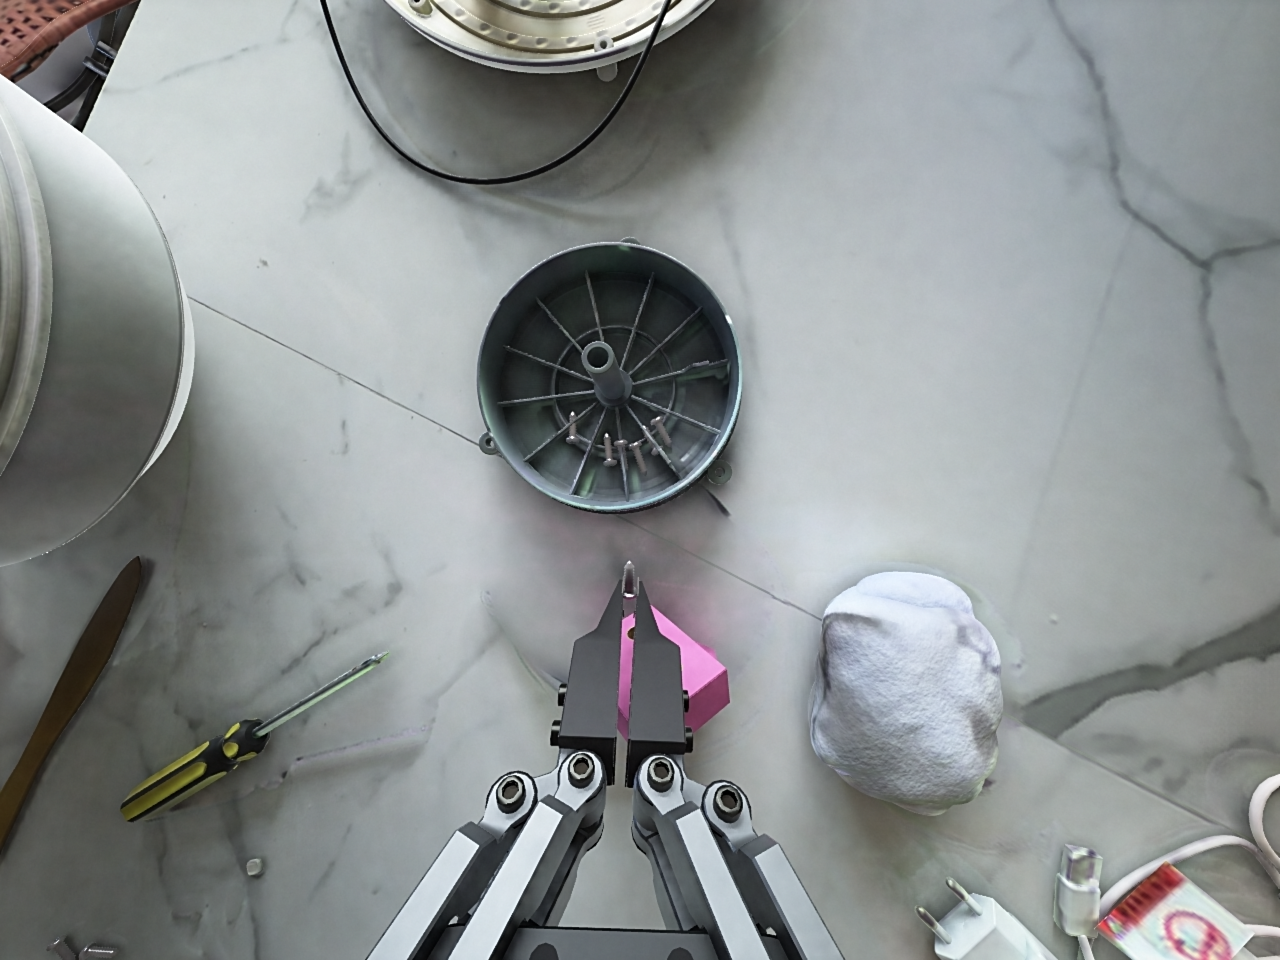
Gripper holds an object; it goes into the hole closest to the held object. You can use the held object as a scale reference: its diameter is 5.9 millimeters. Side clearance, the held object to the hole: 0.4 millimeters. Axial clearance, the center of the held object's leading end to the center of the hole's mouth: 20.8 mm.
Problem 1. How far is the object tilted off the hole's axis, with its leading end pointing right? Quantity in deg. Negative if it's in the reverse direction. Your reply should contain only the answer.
-9

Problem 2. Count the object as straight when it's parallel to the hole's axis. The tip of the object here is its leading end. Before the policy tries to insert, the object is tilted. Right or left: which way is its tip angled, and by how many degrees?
Left, 9 degrees

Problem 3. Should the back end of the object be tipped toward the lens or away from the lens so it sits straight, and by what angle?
Away from the lens, 3°

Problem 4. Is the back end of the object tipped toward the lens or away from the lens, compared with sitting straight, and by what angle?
Toward the lens, 3°

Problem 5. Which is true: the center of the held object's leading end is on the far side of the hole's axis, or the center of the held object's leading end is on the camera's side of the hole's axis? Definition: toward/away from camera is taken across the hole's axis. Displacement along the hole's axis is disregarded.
Camera's side

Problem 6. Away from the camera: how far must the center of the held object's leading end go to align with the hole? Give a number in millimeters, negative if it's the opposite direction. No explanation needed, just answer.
4
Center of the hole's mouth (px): [636, 632]
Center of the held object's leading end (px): [629, 596]
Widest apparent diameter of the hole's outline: 18 px
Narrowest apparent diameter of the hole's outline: 13 px
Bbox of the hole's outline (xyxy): [627, 626, 644, 639]
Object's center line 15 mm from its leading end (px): [629, 562]
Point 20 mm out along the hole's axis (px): [627, 591]
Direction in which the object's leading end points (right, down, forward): [-0.01, 0.90, 0.44]
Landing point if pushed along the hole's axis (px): [638, 639]
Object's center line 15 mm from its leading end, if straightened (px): [622, 561]
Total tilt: 9 degrees
